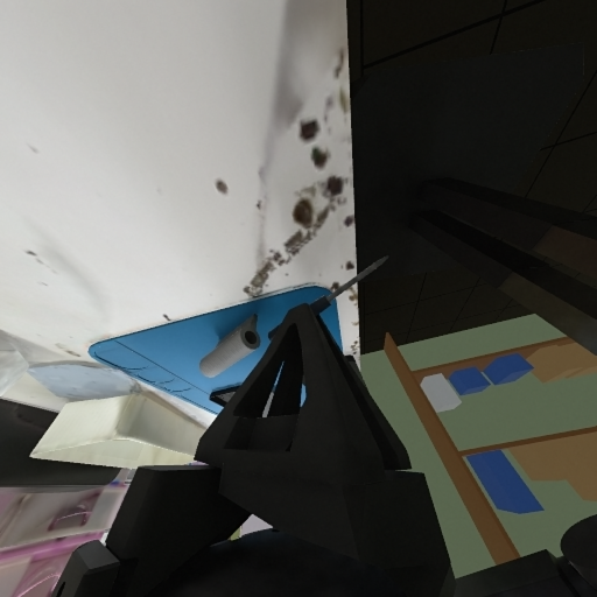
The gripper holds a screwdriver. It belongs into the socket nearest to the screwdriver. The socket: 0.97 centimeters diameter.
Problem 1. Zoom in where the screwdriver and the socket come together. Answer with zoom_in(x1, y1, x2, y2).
zoom_in(200, 280, 320, 400)
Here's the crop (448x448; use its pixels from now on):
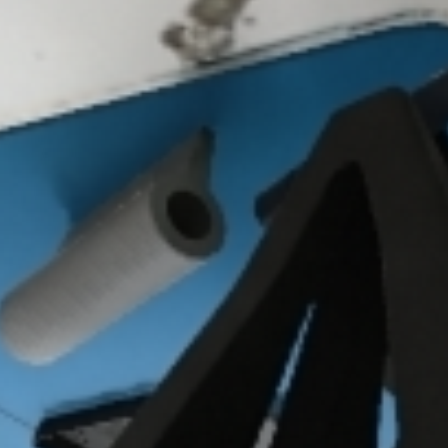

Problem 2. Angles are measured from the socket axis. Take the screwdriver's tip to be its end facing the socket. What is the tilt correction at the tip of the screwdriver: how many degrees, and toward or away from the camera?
4.7° away from the camera

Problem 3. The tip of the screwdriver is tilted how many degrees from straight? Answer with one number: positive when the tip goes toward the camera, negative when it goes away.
+4.7°

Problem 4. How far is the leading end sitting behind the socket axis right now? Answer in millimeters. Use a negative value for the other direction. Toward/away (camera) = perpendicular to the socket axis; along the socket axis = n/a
+7

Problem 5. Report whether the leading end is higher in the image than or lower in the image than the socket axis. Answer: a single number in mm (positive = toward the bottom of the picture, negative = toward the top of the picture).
+8

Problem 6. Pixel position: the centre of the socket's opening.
[189, 214]

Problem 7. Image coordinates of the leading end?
[267, 215]

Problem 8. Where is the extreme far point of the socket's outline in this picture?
[205, 204]

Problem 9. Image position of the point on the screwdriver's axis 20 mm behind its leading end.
[352, 158]

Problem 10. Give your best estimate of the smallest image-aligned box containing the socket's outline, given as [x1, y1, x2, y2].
[166, 189, 211, 240]

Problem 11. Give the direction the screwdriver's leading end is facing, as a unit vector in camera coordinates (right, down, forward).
[-0.77, 0.55, 0.31]

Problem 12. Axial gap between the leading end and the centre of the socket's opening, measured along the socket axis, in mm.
8 mm

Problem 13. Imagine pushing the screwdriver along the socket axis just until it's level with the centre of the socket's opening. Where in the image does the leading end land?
[235, 236]

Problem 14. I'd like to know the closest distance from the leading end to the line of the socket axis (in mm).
10

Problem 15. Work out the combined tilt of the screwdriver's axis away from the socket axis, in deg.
4.7
